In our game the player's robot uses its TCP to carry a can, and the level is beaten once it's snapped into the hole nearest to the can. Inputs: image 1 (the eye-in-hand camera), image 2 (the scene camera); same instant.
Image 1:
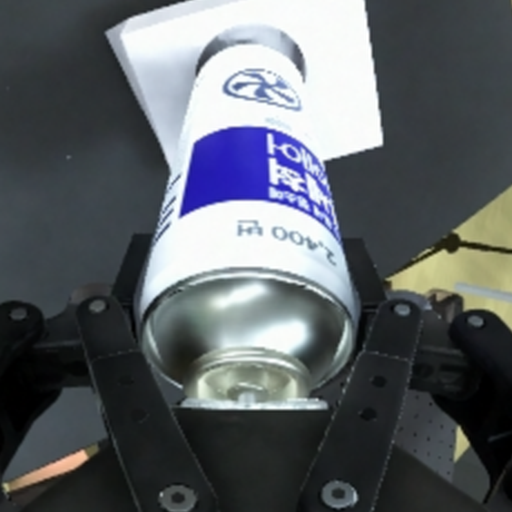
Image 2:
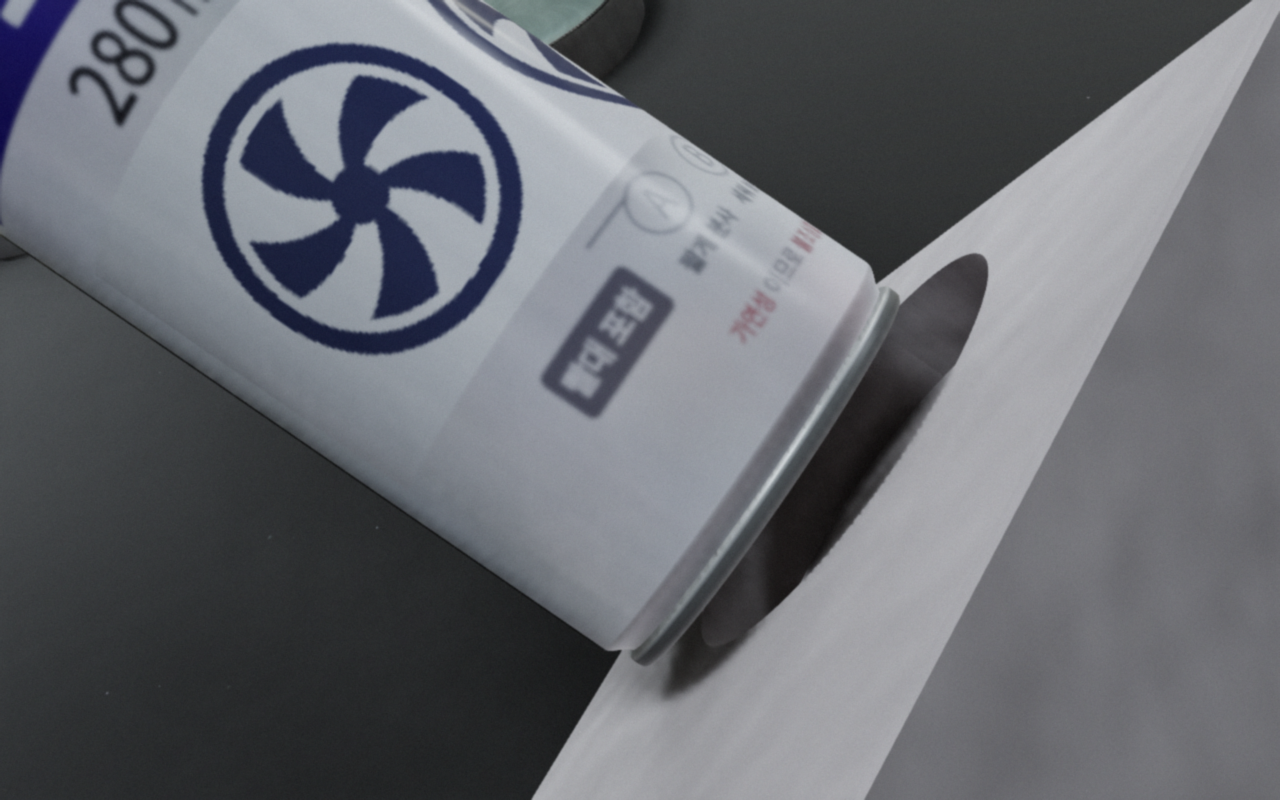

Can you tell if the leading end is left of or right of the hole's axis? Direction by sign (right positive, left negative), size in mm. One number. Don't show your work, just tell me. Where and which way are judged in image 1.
-3.5
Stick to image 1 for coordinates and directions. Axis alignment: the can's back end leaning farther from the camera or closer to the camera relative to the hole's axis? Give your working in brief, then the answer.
Leading end at x=249, y=93
50 mm back along its center line: x=248, y=137
If it were straight, that would be at x=260, y=137
The difference has a component of 2.9 px closer to the camera
At about 1.91 px/mm, that's 2.9 / 1.91 = 1.5 mm
Its back end leans asin(1.5 / 50) = 2° that way, so its leading end points farther from the camera
=> Closer
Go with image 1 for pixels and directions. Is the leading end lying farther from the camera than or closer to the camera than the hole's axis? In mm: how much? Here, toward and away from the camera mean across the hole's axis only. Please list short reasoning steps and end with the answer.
Image 1: leading end at x=249, y=93, hole at x=251, y=76
Image 2: leading end at x=772, y=481, hole at x=838, y=447
Let g be the gap along the axis, d the offset away from image 1's camera, and s the offset to the right in image 1
s ≈ -3.5 mm
In image 1 it looks 8.9 mm out along the axis: 0.38 g + 0.92 d + 0.02 s = 8.9
In image 2 it looks 4.4 mm out along the axis: 0.98 g - 0.08 d - 0.19 s = 4.4
Solving: g = 4.5 mm, d = 7.9 mm
=> 7.9 mm farther
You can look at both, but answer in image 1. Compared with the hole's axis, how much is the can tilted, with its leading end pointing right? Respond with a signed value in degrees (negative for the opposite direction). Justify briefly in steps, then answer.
Leading end at x=249, y=93
50 mm back along its center line: x=248, y=137
If it were straight, that would be at x=260, y=137
The difference has a component of 11.1 px left
At about 2.19 px/mm, that's 11.1 / 2.19 = 5.1 mm
Its back end leans asin(5.1 / 50) = 6° that way, so its leading end points right
=> 6
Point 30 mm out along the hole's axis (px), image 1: x=257, y=98
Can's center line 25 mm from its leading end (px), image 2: x=613, y=373
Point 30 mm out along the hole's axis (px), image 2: x=649, y=315
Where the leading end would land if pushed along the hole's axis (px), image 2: x=799, y=500
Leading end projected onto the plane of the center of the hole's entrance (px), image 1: x=248, y=90
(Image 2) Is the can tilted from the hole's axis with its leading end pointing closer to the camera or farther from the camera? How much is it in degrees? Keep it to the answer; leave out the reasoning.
6° closer
